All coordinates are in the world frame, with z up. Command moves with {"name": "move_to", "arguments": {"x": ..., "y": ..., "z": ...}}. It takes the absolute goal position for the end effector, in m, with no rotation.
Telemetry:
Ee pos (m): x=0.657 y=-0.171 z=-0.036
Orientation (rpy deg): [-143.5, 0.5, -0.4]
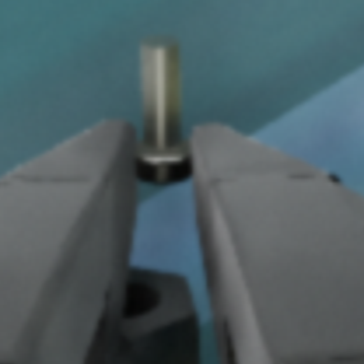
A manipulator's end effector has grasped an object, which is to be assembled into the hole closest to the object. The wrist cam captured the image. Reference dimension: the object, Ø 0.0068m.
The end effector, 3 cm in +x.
{"name": "move_to", "arguments": {"x": 0.687, "y": -0.171, "z": -0.036}}
